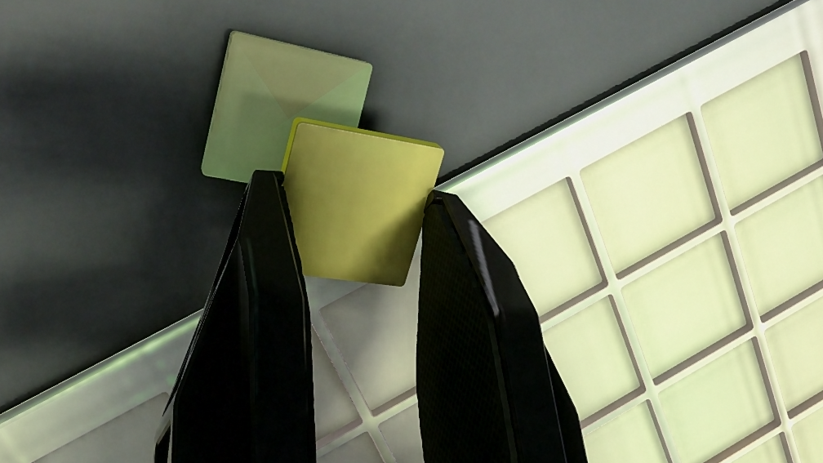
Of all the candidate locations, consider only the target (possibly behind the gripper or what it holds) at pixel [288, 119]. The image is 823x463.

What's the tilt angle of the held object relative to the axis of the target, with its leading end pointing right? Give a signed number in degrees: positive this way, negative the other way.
-2

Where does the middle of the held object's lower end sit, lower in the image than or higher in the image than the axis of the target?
Lower

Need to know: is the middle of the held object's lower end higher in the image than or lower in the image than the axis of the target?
Lower

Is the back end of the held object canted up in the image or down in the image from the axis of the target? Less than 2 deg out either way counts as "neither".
Down

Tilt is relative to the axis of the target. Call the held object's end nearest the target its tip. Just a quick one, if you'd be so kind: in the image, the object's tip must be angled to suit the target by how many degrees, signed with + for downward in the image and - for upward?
+5°

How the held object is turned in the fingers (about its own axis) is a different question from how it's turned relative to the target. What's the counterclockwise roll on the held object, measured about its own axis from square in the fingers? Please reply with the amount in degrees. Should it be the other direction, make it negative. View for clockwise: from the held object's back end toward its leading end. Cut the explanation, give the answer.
0

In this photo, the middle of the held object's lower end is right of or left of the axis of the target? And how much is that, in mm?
8 mm right

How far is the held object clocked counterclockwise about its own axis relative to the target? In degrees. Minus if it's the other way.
0

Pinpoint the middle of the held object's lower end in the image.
(349, 202)

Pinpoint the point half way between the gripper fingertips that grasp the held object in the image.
(355, 190)

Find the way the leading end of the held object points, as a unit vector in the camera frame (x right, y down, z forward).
[-0.30, -0.33, 0.89]

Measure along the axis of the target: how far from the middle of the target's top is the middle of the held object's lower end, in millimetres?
Unclear from nearly end-on: about 3 to 20 mm. A look from the side would help.

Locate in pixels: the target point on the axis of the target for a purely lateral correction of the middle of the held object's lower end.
(304, 136)

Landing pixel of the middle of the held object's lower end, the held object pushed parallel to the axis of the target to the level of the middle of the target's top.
(330, 180)
